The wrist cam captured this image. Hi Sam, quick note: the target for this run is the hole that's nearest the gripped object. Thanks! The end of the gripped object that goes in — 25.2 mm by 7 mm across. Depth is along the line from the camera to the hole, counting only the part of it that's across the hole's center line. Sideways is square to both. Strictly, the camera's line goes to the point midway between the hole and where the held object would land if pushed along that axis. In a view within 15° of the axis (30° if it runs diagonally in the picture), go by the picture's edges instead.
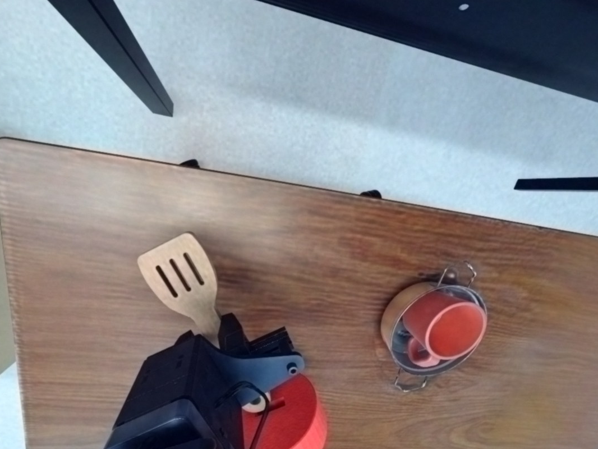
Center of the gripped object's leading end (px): (261, 407)
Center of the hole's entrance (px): (269, 406)
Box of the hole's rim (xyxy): [254, 396, 285, 417]
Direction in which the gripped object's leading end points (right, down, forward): [0.41, 0.85, 0.32]
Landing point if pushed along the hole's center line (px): (263, 411)
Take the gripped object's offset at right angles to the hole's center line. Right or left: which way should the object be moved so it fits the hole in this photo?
right
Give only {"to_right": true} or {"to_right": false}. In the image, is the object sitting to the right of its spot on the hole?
{"to_right": false}
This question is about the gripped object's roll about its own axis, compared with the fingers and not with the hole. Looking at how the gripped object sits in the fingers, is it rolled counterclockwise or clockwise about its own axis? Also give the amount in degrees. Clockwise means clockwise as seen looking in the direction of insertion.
3 deg clockwise
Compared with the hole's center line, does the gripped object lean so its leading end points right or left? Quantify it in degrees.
1 deg right
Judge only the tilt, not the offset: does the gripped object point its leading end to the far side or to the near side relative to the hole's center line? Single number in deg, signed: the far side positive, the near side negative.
-1
